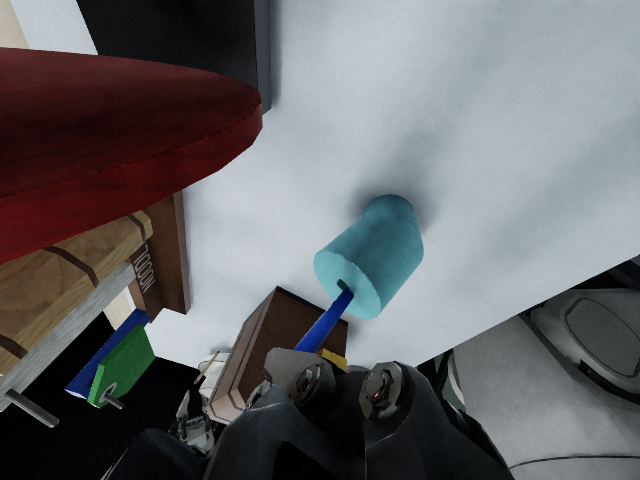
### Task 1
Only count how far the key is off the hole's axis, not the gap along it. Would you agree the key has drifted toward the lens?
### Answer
Yes
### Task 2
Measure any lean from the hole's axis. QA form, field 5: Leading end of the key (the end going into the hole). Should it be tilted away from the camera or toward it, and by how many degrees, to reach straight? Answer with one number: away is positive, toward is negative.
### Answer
-23°
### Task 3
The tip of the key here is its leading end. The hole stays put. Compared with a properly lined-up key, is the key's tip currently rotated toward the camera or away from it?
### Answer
The tip is rotated 23° away from the camera.
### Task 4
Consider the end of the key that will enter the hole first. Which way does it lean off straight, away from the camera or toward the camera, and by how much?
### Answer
Away from the camera, 23°
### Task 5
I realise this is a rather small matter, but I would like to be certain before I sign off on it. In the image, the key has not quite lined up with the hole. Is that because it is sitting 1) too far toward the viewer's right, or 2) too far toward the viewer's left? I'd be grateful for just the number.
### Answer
1
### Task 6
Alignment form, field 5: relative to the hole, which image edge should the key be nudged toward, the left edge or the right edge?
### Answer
Left edge
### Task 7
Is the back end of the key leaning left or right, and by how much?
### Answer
Right, 4°
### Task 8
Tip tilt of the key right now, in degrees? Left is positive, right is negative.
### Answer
+4°
